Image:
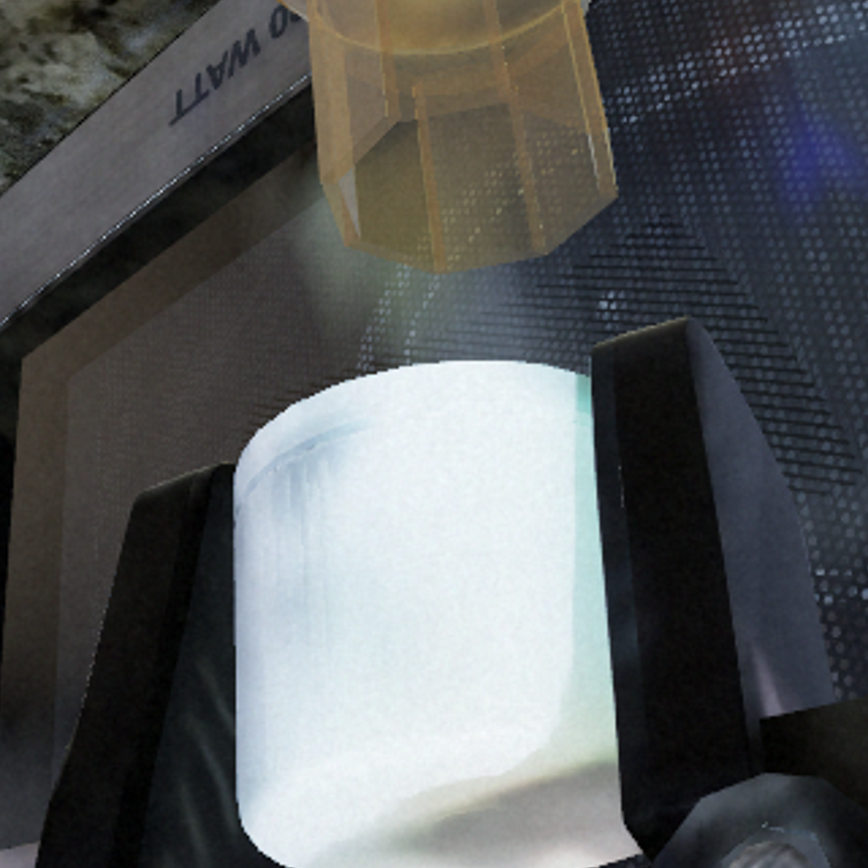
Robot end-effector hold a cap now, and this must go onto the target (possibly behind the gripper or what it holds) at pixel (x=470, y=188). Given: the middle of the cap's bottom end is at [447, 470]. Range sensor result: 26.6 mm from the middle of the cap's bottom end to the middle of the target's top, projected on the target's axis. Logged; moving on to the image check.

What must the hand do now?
Shift the cap 5 mm right and 3 mm farther from the camera. Then slide it straight on.
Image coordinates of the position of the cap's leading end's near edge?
[428, 360]
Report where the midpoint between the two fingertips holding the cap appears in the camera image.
[461, 481]
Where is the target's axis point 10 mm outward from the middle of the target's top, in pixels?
[485, 289]
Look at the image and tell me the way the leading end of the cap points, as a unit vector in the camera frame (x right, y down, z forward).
[-0.06, -0.78, 0.63]
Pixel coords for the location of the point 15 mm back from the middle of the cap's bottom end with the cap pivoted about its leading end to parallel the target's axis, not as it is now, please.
[471, 676]
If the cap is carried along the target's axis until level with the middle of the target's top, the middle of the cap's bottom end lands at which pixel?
[411, 174]
